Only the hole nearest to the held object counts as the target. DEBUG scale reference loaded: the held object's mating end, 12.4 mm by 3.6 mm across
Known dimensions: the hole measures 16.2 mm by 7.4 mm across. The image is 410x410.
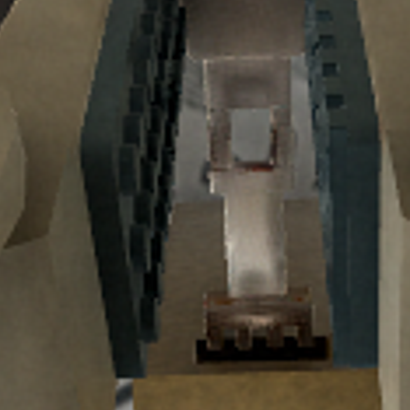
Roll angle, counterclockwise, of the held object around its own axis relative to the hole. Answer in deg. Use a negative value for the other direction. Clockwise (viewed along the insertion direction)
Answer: 0
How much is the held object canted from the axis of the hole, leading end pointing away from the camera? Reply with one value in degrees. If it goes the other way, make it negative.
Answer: 7
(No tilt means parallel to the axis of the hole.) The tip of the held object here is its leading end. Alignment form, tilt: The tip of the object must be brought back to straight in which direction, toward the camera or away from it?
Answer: The tip must be brought back 7° toward the camera.
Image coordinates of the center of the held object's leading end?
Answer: [260, 342]
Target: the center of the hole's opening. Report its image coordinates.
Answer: [261, 349]
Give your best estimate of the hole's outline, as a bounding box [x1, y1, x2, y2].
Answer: [191, 335, 331, 363]
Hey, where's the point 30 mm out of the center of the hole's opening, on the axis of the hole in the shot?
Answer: [253, 98]
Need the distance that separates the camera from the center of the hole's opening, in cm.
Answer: 14.1 cm
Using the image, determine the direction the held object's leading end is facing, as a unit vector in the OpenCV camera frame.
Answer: [0.04, 0.90, 0.43]
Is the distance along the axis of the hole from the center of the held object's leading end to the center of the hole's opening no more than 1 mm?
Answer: yes
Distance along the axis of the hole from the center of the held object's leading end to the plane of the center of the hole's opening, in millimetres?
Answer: 0.9 mm
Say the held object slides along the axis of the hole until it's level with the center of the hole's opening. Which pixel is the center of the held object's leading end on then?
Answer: [260, 349]
